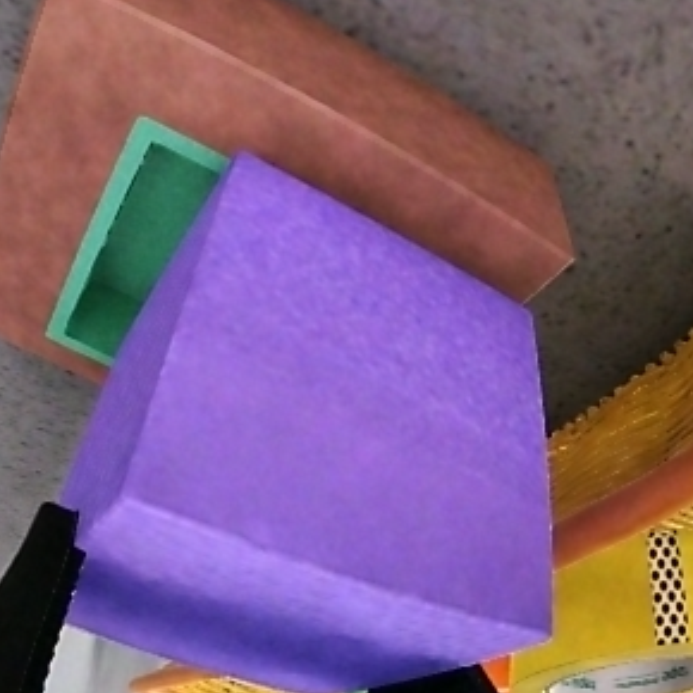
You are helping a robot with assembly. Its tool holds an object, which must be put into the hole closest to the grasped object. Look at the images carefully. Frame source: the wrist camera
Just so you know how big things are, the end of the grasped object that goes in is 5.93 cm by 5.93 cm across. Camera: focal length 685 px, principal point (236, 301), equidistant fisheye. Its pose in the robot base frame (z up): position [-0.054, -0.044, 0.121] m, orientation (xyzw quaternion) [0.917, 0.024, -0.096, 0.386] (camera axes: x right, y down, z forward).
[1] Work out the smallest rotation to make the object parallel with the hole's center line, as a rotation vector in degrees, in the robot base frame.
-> [-1, 0, 0]

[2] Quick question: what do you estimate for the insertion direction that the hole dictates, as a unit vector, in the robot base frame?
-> [0.00, 0.00, -1.00]
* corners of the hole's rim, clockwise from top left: (150, 139), (450, 296), (292, 438), (62, 334)
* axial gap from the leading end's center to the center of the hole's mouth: 3.6 mm
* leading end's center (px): (309, 329)

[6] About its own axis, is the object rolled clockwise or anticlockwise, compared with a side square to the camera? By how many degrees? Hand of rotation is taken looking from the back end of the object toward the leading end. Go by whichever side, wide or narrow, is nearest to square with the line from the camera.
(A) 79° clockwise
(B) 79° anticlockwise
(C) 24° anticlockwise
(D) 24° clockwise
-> D
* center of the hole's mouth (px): (235, 317)

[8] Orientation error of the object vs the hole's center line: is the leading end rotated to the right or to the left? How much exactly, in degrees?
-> 0°
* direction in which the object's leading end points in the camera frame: [0.19, -0.71, 0.68]
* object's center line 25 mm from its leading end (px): (291, 440)

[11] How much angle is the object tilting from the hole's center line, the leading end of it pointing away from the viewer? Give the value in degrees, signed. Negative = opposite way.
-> -1
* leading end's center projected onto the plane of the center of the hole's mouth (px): (312, 316)

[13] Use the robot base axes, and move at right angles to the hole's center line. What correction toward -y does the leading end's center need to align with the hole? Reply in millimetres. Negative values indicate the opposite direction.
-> 3.2
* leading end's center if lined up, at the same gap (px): (231, 330)

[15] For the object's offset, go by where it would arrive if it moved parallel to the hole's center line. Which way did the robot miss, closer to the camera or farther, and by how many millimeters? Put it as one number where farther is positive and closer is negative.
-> -5.3 mm

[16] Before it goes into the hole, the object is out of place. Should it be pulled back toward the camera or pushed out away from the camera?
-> Pushed out

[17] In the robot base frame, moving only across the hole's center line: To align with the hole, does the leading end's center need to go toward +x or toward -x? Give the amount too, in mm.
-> 15.2 mm -x
